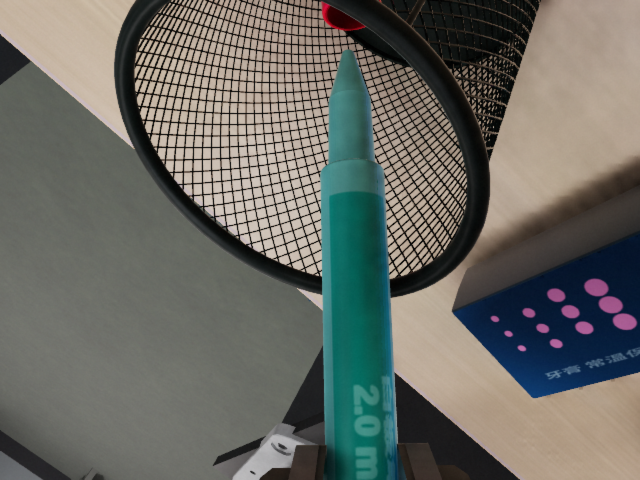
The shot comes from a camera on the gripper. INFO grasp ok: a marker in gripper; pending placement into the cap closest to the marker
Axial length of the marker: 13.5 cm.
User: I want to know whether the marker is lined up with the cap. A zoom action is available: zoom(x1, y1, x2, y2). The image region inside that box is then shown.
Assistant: zoom(210, 0, 430, 220)
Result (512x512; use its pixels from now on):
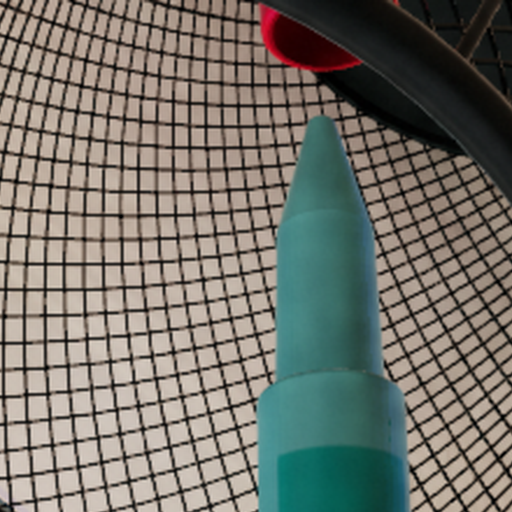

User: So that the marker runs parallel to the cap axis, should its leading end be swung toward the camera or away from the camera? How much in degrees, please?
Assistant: 0 degrees

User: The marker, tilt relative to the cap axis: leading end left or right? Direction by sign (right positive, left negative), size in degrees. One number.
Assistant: +4

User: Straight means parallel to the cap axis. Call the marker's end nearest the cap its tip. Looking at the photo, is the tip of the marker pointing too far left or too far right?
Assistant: It's pointing too far right.
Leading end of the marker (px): (321, 120)
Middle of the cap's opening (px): (330, 29)
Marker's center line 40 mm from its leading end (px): (332, 440)
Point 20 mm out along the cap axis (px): (348, 175)
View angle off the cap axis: 52 degrees
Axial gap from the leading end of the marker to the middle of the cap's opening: 12 mm
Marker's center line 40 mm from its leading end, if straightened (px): (357, 437)
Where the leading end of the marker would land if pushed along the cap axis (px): (310, 31)
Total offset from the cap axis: 2 mm
